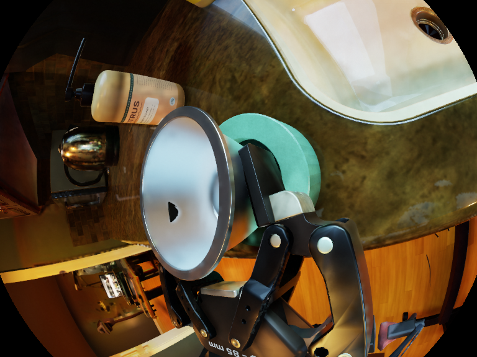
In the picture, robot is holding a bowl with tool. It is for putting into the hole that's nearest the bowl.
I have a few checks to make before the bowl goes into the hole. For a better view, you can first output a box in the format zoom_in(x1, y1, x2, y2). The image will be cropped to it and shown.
zoom_in(120, 80, 340, 300)
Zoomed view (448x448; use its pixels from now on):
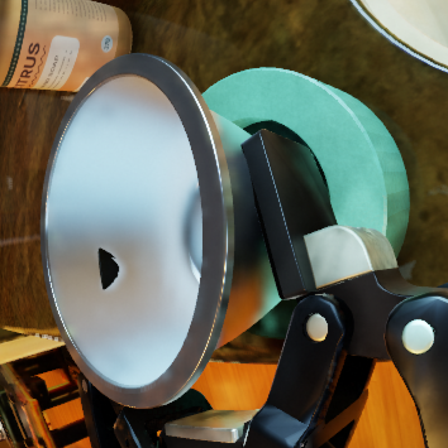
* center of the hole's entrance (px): (249, 207)
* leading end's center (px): (241, 229)
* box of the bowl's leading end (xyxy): [187, 149, 312, 309]
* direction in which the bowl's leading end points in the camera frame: [0.64, 0.05, 0.77]
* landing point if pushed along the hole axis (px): (251, 227)
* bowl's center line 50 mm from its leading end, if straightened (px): (121, 256)
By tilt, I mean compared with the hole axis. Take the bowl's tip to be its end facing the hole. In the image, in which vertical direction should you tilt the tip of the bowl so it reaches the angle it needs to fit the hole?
Up
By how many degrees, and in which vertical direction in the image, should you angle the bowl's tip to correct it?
7.8° up
